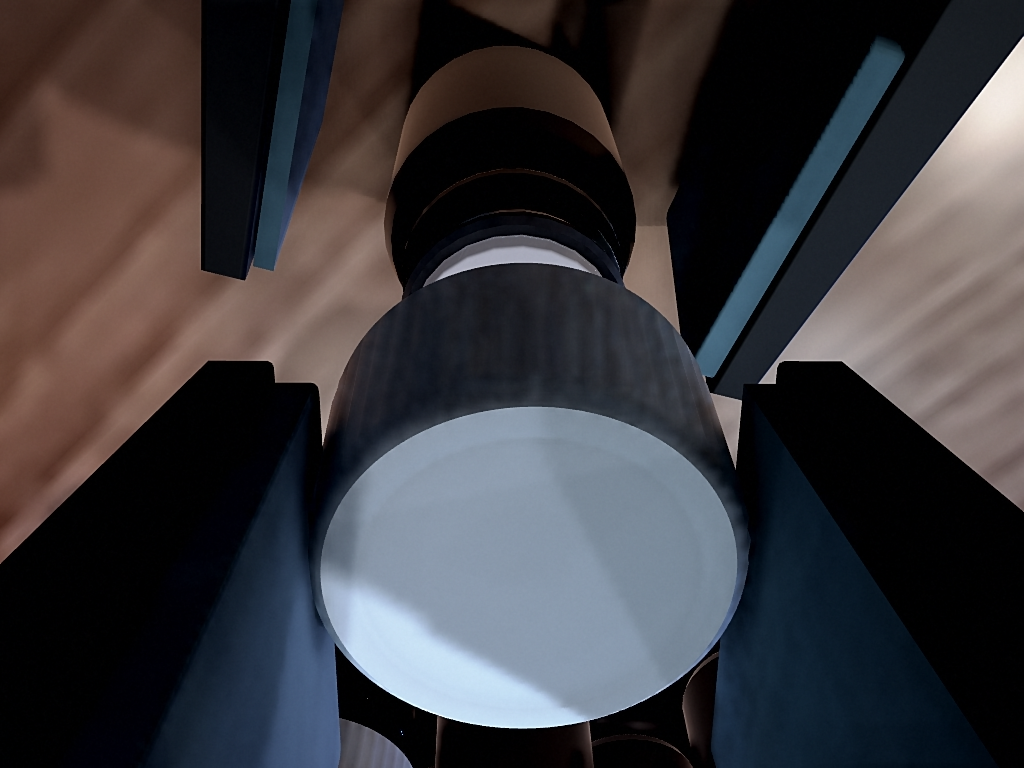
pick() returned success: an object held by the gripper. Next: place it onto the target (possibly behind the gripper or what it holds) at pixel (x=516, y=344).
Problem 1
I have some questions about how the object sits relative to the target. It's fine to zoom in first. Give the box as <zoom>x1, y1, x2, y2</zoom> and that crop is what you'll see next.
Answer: <zoom>230, 160, 730, 660</zoom>
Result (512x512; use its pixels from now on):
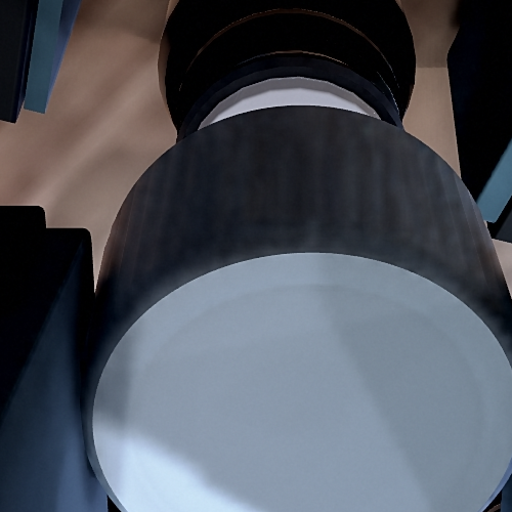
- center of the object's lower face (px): x=298, y=281
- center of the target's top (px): x=292, y=188
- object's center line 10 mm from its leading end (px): x=303, y=369
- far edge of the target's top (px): x=297, y=279
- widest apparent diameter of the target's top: 217 px
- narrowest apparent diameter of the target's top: 188 px
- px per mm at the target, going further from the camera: 11.2
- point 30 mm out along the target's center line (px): x=306, y=458
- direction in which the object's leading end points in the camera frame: [-0.02, -0.50, 0.86]
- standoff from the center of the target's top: 10.6 mm
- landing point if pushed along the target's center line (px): x=294, y=206
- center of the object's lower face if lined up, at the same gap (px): x=296, y=262
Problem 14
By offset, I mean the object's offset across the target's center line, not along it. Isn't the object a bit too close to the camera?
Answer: No
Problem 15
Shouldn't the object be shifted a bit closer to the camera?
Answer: Yes
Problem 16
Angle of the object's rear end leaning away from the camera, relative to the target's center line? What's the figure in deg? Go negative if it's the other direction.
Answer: -1
